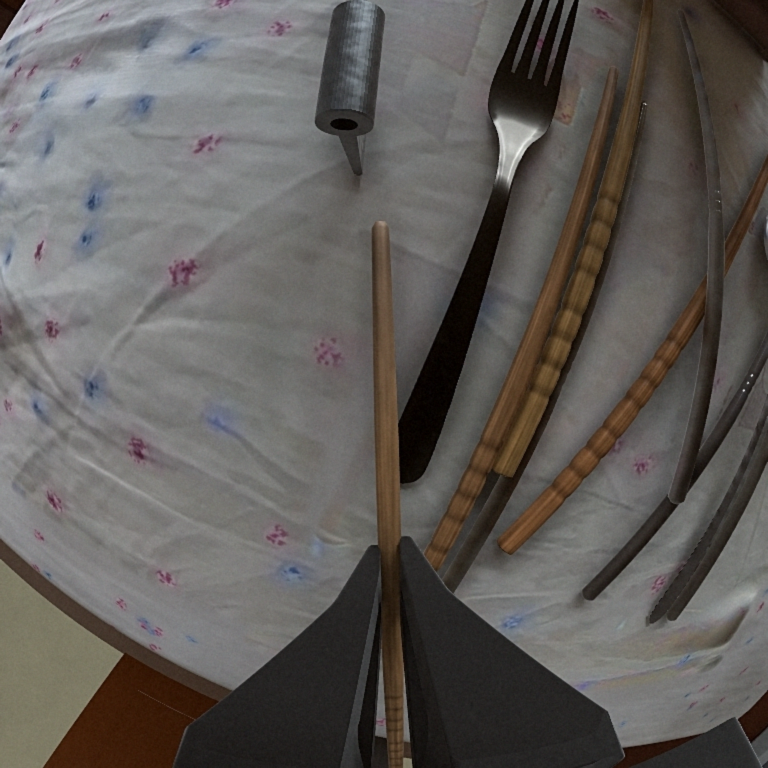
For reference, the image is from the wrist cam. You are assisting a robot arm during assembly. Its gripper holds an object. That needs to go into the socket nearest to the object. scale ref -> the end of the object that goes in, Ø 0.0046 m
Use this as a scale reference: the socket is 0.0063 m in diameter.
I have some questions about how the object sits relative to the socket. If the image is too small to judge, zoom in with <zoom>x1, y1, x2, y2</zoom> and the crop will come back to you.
<zoom>260, 40, 550, 330</zoom>
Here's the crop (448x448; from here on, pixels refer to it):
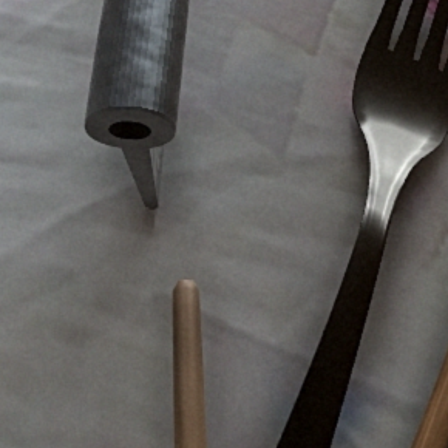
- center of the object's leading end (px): (185, 281)
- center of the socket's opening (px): (129, 130)
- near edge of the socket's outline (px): (129, 121)
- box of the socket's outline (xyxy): [108, 121, 151, 139]
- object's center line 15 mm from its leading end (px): (188, 382)
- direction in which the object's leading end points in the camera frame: [-0.03, -0.98, -0.20]
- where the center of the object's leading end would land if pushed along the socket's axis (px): (196, 140)
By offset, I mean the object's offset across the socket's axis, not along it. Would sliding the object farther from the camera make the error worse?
Yes
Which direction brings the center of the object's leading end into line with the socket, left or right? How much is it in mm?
10 mm left
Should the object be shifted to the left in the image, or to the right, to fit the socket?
It should be shifted to the left.
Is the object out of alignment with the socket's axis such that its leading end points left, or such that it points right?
left
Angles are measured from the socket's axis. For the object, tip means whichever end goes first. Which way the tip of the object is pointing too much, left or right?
It points too much to the left.
